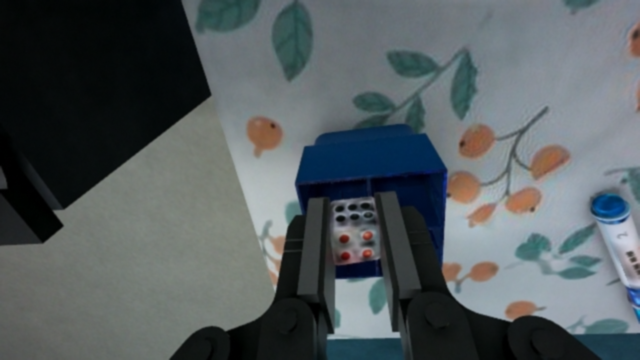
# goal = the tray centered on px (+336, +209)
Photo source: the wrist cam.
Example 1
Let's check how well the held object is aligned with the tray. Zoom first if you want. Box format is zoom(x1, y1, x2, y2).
zoom(240, 70, 440, 270)
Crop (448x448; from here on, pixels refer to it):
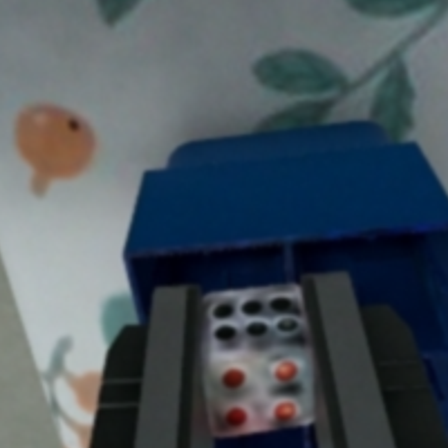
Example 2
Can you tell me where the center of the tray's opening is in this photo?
(216, 312)
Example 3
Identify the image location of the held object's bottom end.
(254, 325)
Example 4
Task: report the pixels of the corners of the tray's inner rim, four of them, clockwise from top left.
(130, 258), (285, 243), (296, 362), (157, 372)
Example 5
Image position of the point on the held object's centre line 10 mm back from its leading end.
(256, 368)
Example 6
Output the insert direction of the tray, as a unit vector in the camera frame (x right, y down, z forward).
[0.07, -0.53, 0.84]
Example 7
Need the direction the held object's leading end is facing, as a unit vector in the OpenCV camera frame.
[0.06, -0.54, 0.84]
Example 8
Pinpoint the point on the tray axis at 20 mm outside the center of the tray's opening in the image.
(214, 385)
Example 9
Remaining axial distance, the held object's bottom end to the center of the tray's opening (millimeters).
17.8 mm
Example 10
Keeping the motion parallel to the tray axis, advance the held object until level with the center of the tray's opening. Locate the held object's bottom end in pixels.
(251, 264)
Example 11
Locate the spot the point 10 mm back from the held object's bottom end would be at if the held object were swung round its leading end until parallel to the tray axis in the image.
(256, 367)
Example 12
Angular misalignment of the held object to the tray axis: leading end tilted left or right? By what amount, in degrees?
0°
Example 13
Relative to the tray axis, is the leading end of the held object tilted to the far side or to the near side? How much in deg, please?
0°
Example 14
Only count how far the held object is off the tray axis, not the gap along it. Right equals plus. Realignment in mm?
-6.6 mm
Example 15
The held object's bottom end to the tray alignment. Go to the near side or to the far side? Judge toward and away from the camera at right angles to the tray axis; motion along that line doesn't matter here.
Far side
